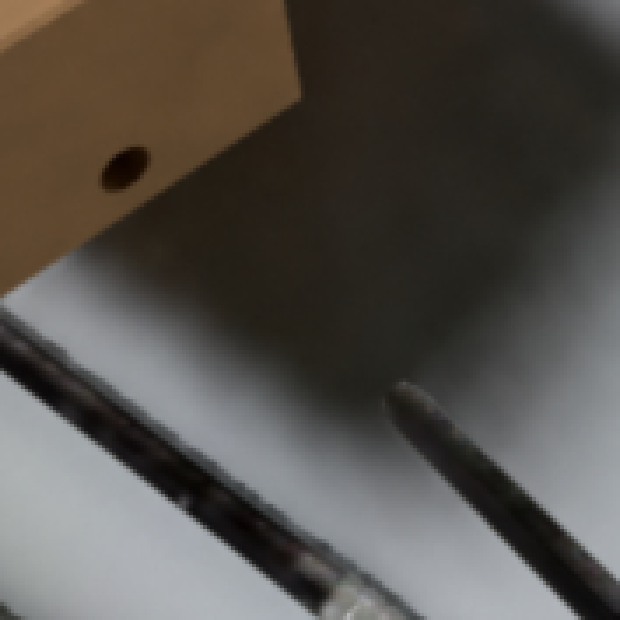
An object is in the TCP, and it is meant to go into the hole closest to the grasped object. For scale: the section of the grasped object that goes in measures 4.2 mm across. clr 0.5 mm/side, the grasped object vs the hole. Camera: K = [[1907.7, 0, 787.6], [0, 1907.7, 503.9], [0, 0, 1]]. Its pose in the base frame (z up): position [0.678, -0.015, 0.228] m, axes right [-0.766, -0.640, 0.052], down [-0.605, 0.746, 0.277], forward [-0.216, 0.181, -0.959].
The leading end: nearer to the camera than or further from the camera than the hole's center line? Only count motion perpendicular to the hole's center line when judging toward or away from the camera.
nearer
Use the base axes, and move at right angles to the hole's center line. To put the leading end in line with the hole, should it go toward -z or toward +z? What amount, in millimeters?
-z, 3.2 mm
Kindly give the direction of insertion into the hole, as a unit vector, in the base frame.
[0.90, -0.03, -0.43]
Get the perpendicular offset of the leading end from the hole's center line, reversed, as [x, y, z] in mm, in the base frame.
[-1.3, 4.4, -3.2]
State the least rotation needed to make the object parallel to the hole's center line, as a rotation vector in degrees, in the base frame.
[-2, -10, -3]
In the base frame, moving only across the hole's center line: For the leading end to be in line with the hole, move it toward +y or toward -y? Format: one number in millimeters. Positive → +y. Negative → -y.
+4.4
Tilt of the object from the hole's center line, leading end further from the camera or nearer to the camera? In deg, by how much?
further, 11.0 degrees
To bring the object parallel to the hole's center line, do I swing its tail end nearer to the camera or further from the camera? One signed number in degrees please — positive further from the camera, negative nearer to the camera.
+11.0
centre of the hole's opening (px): (124, 169)
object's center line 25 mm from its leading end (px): (585, 586)
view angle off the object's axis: 56.5 degrees
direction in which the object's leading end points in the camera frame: [-0.68, -0.62, 0.39]
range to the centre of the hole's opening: 18.1 cm
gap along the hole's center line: 34.6 mm
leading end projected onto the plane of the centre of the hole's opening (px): (131, 123)
